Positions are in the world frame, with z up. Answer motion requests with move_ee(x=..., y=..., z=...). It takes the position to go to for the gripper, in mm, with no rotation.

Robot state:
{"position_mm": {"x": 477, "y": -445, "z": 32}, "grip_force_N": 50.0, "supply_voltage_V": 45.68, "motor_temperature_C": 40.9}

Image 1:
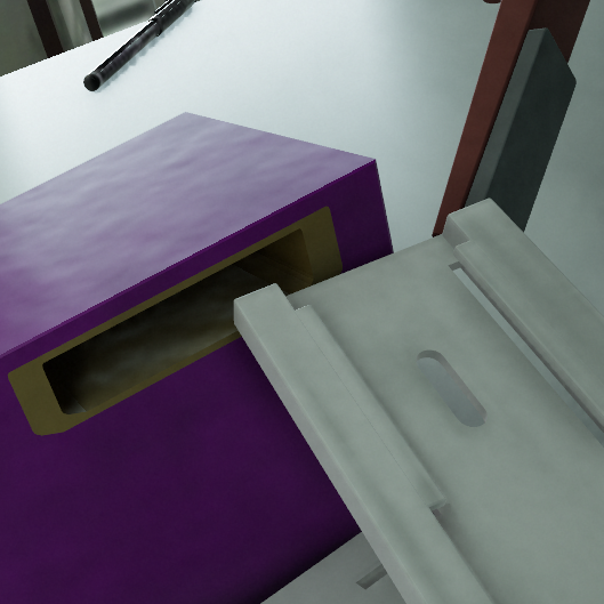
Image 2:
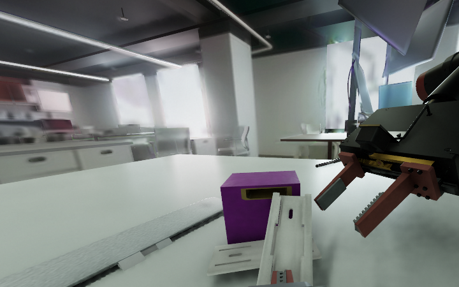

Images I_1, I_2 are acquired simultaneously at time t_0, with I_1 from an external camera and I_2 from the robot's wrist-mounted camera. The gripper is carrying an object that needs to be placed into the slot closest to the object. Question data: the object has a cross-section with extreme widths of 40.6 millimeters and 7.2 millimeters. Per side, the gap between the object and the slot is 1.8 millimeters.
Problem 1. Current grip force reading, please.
50.0 N
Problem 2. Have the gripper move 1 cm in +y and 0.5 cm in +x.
move_ee(x=482, y=-435, z=32)
